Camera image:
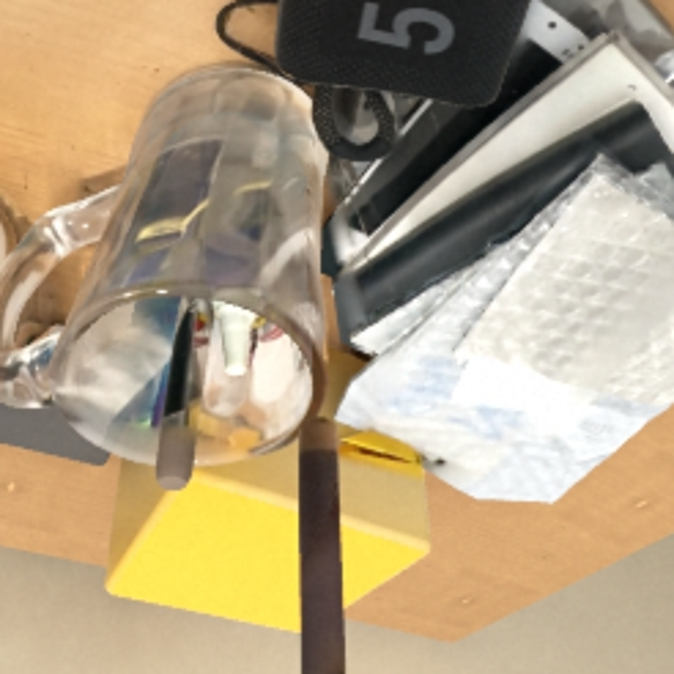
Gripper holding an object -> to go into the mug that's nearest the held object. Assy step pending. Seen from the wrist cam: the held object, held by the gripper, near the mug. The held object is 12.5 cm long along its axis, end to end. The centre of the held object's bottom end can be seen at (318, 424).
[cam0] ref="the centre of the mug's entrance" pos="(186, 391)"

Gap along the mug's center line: 29.3 mm
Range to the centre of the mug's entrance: 18.4 cm
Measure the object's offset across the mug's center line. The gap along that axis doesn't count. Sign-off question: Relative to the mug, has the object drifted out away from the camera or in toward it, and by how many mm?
In toward the camera, 23.5 mm
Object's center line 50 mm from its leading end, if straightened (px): (323, 649)
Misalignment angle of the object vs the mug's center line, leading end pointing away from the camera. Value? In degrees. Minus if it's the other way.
-1
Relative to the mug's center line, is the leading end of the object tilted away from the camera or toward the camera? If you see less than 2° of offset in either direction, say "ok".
ok
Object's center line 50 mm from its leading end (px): (321, 650)
